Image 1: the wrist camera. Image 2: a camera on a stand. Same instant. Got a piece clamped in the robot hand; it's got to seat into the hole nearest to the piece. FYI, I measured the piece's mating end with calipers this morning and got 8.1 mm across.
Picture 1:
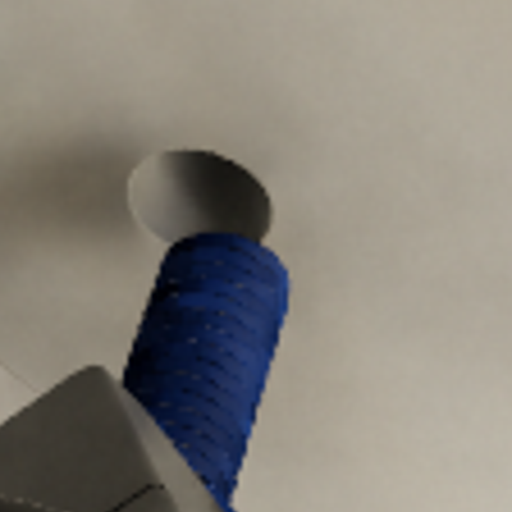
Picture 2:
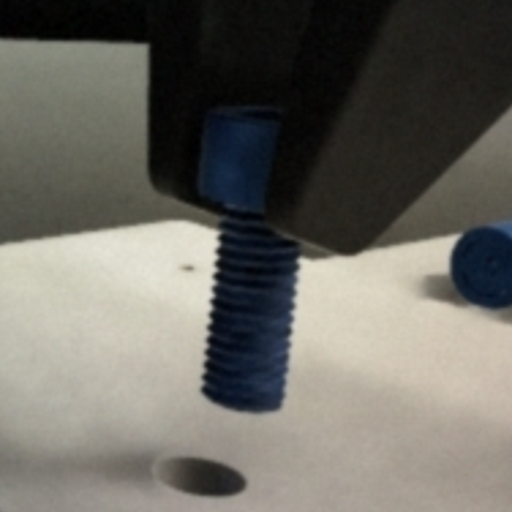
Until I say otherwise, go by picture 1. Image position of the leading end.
(226, 279)
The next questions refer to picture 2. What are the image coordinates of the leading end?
(241, 399)
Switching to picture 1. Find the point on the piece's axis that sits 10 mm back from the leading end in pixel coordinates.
(188, 398)
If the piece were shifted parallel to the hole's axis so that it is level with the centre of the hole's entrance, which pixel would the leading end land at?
(251, 190)
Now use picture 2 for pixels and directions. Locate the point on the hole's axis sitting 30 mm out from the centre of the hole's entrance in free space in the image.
(235, 182)
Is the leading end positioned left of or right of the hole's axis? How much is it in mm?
right, 3.1 mm
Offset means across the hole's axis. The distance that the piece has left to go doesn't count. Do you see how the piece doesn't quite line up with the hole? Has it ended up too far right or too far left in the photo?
It's ended up too far right.
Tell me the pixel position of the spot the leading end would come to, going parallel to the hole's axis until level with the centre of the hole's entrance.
(232, 472)
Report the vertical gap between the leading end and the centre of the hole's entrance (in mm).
7.8 mm
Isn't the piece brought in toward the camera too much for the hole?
No
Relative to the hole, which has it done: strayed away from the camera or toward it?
away
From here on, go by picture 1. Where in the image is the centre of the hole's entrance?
(199, 204)
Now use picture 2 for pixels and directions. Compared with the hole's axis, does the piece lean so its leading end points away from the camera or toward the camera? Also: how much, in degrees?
toward, 1°
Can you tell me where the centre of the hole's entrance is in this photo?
(199, 475)
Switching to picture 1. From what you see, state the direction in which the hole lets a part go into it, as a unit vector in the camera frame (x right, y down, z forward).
[0.22, -0.66, 0.72]
